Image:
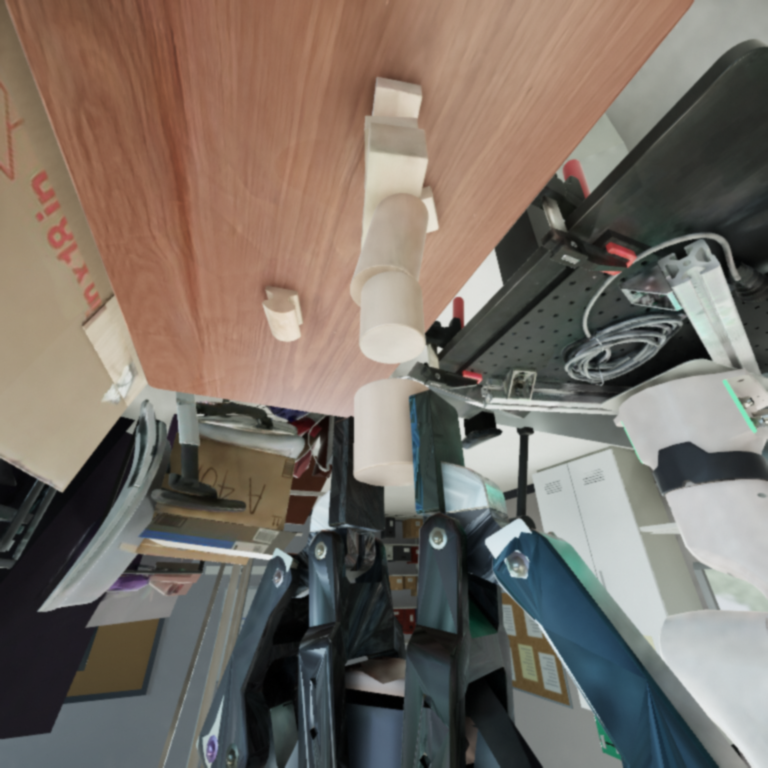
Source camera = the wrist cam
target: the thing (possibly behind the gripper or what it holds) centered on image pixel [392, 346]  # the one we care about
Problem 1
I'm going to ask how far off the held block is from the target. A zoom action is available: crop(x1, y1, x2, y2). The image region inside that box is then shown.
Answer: crop(200, 200, 520, 520)
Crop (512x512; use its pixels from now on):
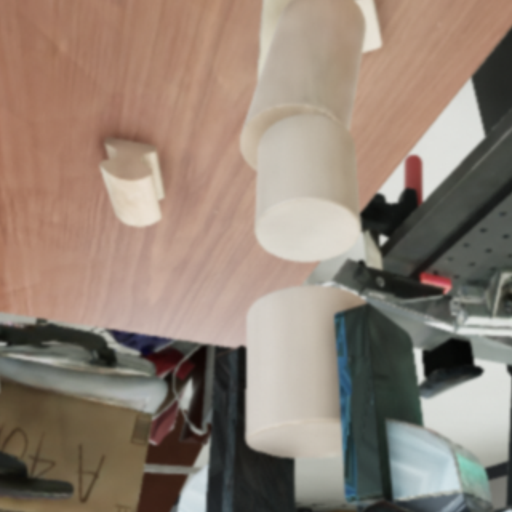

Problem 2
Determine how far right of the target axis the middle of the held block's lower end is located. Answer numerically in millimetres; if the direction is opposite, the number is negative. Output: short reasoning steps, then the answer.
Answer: Leading end at (308, 315), target at (308, 234)
Gap along the axis ≈ 28.0 mm
Pushed straight on, it lands at (306, 218)
Its miss has a component of 1.3 px left
Scale that way ≈ 3.81 px/mm
Offset = 1.3 / 3.81 = 0.3 mm
So: -0.3

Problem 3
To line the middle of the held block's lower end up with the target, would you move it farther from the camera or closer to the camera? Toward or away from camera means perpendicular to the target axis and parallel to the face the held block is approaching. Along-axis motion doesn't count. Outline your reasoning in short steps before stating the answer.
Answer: Leading end at (308, 315), target at (308, 234)
Gap along the axis ≈ 28.0 mm
Pushed straight on, it lands at (306, 218)
Its miss has a component of 15.9 px closer to the camera
Scale that way ≈ 2.27 px/mm
Offset = 15.9 / 2.27 = 7.0 mm
So: farther

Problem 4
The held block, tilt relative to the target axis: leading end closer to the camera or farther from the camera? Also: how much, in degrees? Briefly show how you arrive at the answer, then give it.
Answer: Leading end at (308, 315)
20 mm back along its center line: (312, 397)
If it were straight, that would be at (310, 398)
The difference has a component of 0.1 px closer to the camera
At about 1.53 px/mm, that's 0.1 / 1.53 = 0.1 mm
Its back end leans asin(0.1 / 20) = 0° that way
So: 0 deg

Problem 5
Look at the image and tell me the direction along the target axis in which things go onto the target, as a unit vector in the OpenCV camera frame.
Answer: [-0.01, -0.87, 0.49]

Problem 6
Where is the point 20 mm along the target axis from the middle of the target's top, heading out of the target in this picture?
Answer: (309, 299)

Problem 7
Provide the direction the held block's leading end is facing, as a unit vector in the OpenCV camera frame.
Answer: [-0.03, -0.87, 0.49]
